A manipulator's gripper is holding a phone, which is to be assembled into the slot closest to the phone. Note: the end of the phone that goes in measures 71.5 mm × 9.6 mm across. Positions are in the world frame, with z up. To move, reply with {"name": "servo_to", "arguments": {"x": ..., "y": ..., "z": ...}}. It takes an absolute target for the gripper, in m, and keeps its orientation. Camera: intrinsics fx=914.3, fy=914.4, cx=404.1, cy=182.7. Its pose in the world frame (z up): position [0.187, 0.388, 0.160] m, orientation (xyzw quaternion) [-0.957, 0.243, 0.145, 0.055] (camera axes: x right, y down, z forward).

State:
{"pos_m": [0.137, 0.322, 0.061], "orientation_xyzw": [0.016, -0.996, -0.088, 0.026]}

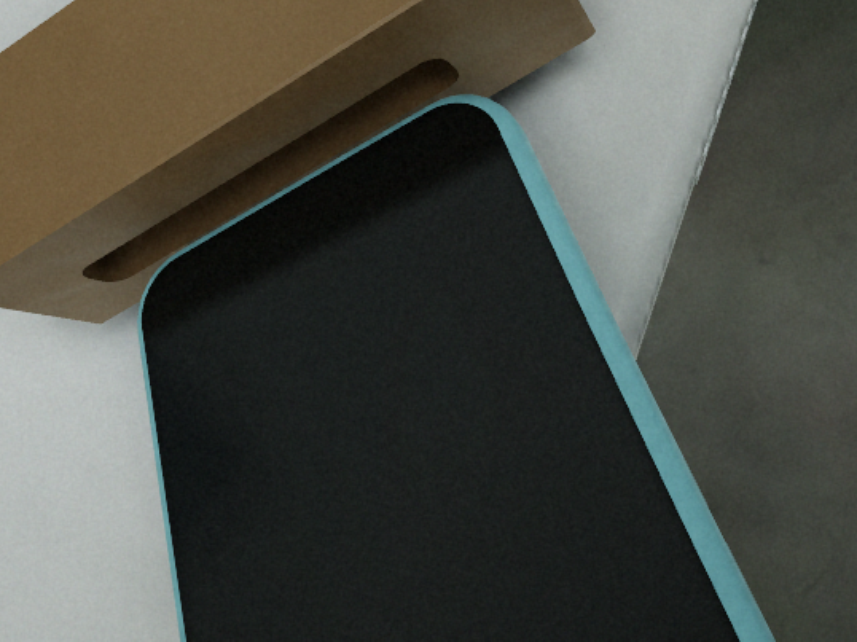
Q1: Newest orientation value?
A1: [0.016, -0.996, -0.088, 0.026]
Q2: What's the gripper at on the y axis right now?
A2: 0.322
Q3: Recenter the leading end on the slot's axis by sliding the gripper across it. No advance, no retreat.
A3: {"name": "servo_to", "arguments": {"x": 0.132, "y": 0.323, "z": 0.066}}
